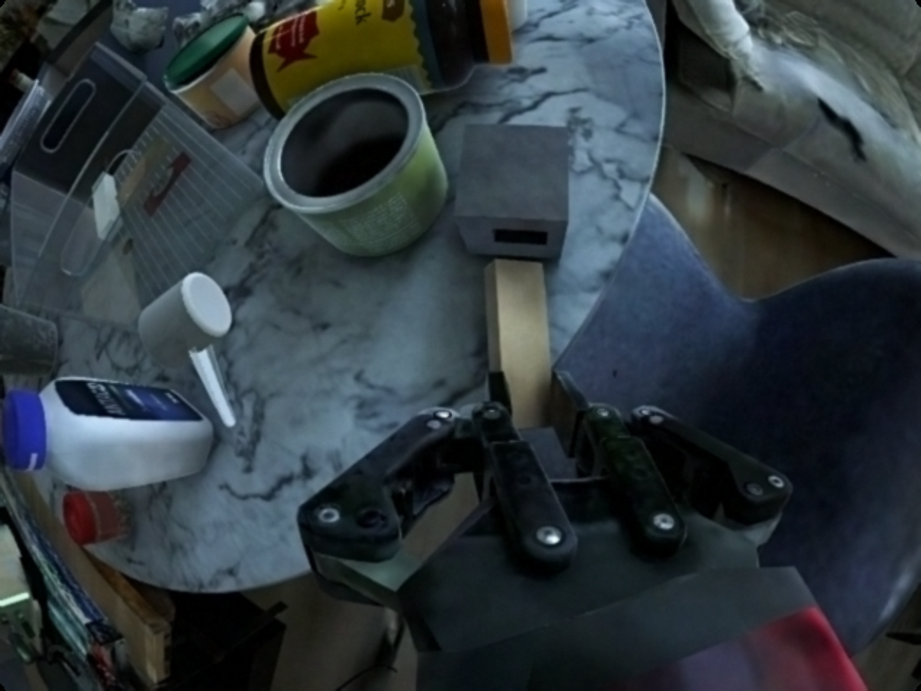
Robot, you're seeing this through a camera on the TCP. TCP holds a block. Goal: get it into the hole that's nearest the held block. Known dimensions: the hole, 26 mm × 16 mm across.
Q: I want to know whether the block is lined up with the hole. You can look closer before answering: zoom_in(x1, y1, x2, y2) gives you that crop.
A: zoom_in(360, 160, 680, 480)
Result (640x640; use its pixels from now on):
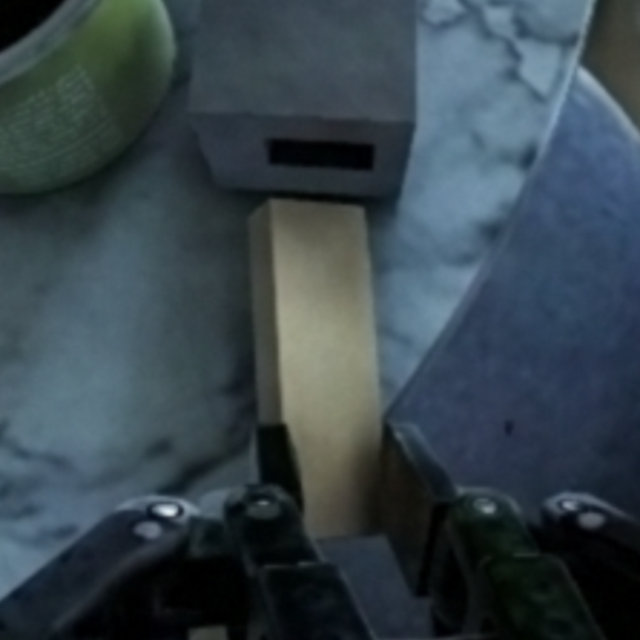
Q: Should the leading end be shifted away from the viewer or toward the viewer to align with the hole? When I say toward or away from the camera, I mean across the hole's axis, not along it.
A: Toward
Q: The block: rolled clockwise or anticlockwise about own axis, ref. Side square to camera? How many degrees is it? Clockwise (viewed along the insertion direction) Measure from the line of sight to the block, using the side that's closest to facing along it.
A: 25° clockwise
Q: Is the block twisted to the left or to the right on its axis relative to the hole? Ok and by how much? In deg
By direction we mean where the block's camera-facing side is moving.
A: 26° right
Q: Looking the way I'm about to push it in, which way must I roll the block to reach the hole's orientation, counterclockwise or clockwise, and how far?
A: Counterclockwise, 26°.
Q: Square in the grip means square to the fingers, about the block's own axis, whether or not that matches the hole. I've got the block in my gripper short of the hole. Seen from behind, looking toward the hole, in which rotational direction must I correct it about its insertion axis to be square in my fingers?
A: Counter-clockwise
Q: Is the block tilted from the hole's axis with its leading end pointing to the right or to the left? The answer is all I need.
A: Left
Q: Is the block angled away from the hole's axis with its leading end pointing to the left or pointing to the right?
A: Left
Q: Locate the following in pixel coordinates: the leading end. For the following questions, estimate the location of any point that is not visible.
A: (305, 211)
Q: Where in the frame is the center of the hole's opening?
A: (320, 154)
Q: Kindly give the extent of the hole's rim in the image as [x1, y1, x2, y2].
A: [262, 138, 376, 171]
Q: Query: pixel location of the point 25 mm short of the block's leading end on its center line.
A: (313, 314)
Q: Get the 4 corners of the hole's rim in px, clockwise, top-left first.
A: (262, 138), (376, 144), (373, 171), (268, 165)
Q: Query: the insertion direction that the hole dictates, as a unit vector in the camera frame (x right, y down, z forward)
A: [0.10, -0.99, 0.12]
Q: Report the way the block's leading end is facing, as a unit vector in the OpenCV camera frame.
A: [-0.04, -0.99, 0.13]
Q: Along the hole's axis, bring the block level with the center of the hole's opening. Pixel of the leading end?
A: (309, 158)
